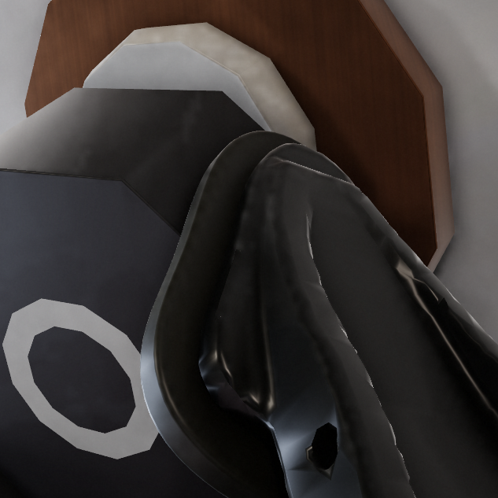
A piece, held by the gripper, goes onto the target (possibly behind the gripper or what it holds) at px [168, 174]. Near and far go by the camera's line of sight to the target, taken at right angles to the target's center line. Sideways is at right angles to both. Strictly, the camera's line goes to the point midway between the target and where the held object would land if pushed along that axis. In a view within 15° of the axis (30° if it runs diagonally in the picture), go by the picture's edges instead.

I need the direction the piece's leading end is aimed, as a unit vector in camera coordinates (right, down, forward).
[0.45, -0.36, 0.82]
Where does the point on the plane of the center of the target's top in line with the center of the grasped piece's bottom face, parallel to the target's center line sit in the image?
x=203, y=250
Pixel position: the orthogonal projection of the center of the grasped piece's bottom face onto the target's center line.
x=139, y=186
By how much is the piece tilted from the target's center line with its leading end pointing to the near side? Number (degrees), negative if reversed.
-4
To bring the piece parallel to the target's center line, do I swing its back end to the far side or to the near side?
Far side
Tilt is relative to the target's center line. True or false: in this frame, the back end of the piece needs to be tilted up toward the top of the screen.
True
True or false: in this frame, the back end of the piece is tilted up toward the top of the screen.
False
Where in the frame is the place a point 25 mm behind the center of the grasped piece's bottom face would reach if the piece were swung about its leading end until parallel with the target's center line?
x=63, y=331
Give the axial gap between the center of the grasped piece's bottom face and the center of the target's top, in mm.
7.6 mm
